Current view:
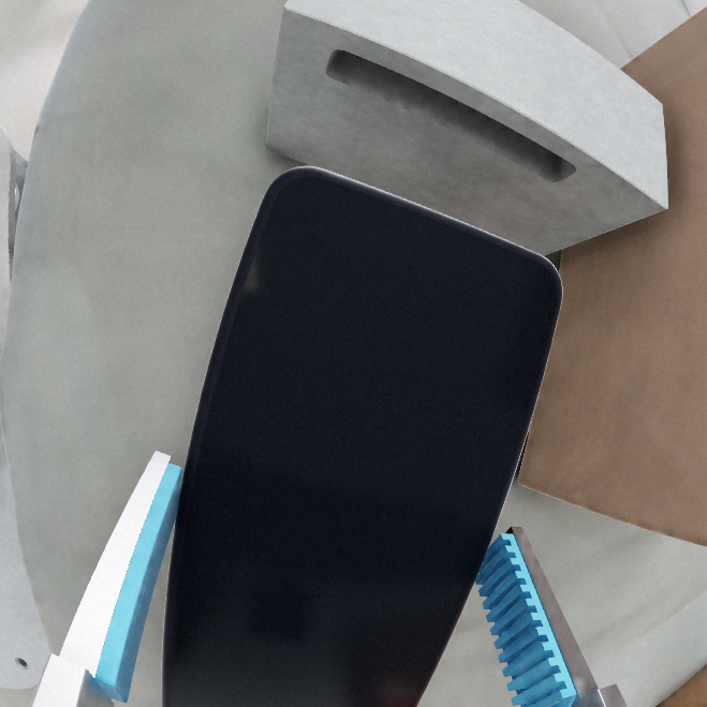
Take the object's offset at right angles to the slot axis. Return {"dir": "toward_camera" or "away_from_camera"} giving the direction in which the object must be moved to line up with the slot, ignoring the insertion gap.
{"dir": "away_from_camera"}

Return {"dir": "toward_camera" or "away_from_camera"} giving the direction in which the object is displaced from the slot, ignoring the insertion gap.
{"dir": "toward_camera"}

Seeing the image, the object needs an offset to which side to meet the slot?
The left

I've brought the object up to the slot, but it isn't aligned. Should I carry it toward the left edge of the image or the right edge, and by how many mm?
The left edge, 0.7 mm

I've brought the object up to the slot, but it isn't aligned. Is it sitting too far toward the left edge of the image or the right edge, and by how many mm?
The right edge, 0.7 mm

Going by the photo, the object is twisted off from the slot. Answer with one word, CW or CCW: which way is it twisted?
CCW

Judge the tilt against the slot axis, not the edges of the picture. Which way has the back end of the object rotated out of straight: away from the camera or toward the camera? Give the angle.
Away from the camera, 7°
